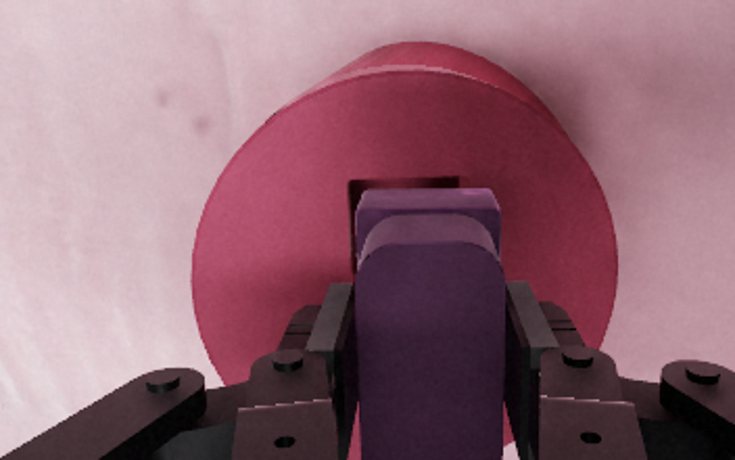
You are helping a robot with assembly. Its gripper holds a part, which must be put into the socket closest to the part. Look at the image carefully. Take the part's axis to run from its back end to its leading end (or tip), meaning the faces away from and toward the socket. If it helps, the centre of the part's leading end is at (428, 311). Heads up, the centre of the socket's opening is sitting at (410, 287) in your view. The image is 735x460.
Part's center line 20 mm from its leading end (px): (429, 346)
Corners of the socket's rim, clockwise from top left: (346, 179), (470, 175), (469, 385), (355, 392)
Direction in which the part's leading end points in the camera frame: [-0.01, -0.23, 0.97]
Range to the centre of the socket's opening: 20.1 cm
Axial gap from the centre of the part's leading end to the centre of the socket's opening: 29.7 mm
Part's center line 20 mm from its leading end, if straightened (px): (437, 347)
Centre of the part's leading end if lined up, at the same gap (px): (419, 331)
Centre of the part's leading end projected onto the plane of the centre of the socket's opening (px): (418, 269)
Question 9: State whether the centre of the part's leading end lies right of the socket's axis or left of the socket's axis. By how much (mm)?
3.4 mm right
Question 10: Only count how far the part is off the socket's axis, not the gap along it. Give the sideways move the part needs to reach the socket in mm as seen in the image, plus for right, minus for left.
-3.4 mm
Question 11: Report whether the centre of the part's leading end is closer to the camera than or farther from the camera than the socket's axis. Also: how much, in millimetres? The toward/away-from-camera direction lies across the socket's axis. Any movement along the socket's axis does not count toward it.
4.9 mm closer
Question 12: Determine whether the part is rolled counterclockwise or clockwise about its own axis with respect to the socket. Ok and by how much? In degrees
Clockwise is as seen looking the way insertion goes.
0°
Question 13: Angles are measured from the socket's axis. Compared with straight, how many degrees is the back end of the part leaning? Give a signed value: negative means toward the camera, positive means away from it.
-2°
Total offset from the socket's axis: 6.0 mm
